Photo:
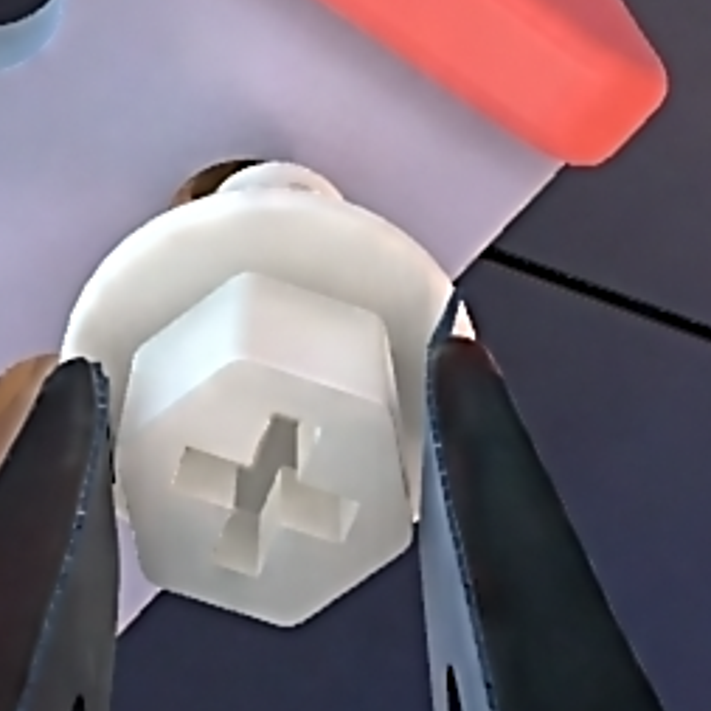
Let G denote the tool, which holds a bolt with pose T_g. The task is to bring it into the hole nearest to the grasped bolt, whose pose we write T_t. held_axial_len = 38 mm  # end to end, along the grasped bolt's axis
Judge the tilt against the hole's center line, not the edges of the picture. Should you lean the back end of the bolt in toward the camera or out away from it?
away
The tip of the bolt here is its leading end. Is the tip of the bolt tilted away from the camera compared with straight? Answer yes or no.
yes
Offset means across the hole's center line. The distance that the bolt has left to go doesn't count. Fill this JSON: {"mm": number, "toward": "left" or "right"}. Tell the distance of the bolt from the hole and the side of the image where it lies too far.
{"mm": 3.5, "toward": "right"}
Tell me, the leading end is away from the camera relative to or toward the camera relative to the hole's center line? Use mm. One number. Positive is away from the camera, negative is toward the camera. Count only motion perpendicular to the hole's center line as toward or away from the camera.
-3.6
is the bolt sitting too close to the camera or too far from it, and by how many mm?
too close to the camera, 3.6 mm
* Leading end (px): [274, 216]
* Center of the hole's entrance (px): [240, 226]
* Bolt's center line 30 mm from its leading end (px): [263, 421]
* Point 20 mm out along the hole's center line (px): [256, 366]
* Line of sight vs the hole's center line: 36 degrees
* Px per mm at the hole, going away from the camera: 8.3
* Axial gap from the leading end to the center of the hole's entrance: 4.4 mm
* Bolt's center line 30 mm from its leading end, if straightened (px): [311, 454]
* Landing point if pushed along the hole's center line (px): [270, 190]
